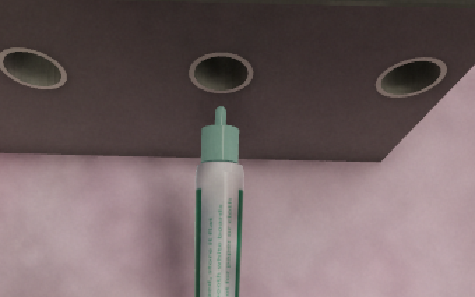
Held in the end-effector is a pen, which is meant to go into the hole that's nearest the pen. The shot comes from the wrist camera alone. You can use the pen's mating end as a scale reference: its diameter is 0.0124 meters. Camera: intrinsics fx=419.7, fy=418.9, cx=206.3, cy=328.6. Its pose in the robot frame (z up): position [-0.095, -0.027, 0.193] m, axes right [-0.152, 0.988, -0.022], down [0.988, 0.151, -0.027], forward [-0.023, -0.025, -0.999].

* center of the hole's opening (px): (221, 74)
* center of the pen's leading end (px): (220, 106)
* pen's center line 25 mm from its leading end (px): (218, 185)
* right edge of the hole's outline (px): (248, 74)
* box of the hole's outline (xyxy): [193, 56, 248, 90]
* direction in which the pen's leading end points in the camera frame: [0.02, -0.98, -0.19]
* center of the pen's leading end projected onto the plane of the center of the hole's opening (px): (221, 85)

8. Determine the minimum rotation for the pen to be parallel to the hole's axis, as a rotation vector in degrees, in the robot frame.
[2, -13, 0]

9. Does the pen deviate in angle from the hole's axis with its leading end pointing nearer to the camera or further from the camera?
nearer

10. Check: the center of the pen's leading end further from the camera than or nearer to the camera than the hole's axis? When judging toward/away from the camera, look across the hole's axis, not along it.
further

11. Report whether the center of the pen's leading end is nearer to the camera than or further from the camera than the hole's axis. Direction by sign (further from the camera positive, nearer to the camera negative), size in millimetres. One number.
+6

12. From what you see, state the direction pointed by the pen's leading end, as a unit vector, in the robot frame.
[-0.97, -0.12, 0.22]
